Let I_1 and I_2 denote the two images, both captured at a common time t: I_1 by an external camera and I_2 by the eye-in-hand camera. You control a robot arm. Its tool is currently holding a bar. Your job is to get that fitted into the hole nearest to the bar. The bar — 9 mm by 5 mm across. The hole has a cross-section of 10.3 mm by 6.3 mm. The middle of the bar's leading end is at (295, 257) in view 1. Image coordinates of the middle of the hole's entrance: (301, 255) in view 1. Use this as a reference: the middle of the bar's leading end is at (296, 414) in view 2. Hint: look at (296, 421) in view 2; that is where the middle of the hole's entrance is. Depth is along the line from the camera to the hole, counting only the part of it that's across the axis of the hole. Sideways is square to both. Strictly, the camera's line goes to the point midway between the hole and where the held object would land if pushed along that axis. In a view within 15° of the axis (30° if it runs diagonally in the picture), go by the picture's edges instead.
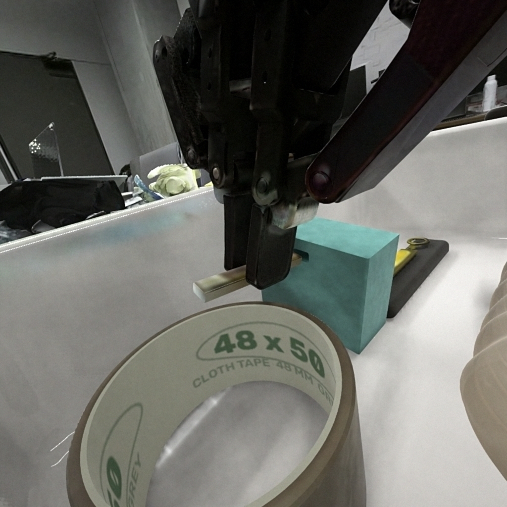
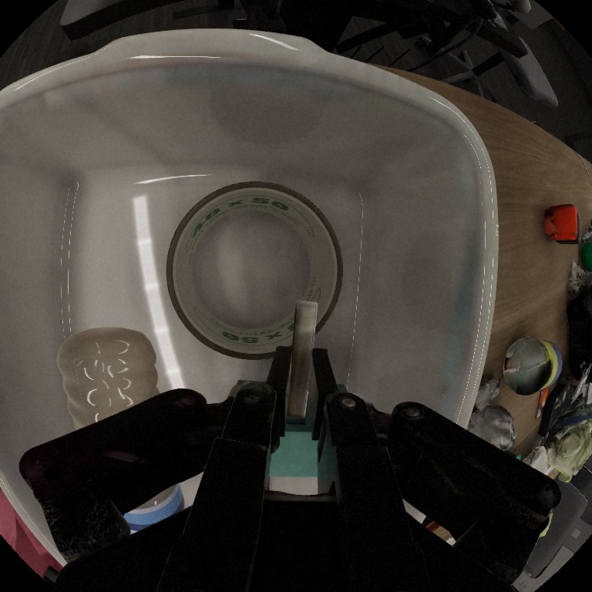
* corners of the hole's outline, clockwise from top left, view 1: (293, 248), (308, 253), (308, 263), (293, 258)
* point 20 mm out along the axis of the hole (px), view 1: (276, 270)
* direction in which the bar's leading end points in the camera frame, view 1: [0.73, -0.22, 0.64]
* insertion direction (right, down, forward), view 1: [0.73, -0.38, 0.57]
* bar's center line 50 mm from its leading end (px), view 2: (305, 323)
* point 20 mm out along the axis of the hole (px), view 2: (298, 387)
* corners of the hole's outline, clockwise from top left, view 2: (285, 417), (305, 418), (306, 424), (286, 424)
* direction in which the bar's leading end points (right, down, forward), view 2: [-0.07, 0.96, 0.26]
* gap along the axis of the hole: 5 mm
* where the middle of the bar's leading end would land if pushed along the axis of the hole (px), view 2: (295, 422)
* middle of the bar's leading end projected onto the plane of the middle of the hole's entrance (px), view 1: (301, 253)

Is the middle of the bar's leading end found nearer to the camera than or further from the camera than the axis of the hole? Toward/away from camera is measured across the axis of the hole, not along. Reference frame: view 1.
nearer

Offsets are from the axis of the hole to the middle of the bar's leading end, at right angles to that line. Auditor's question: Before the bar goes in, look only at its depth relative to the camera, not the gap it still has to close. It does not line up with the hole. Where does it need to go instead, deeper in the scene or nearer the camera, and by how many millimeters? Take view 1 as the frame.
Deeper in the scene, 1 mm

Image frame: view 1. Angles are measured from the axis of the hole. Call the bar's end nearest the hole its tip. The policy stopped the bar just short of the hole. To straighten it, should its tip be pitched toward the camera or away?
Its tip should be pitched toward the camera.

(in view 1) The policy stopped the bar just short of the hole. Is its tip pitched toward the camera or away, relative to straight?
Its tip is pitched away from the camera.

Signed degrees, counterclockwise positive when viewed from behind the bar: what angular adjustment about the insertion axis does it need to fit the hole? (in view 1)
+11

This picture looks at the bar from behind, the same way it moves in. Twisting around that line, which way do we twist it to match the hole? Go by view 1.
Counterclockwise.

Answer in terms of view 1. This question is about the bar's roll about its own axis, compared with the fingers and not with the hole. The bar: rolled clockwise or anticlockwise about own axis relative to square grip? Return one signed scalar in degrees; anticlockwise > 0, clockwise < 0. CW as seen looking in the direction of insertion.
-6

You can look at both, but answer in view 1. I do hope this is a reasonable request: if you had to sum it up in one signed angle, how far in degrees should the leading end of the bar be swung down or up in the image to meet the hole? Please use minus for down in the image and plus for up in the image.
+7°

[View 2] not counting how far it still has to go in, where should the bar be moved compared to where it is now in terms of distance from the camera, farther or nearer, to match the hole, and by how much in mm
farther, 2 mm

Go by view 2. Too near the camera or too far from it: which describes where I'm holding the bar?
Too near the camera.
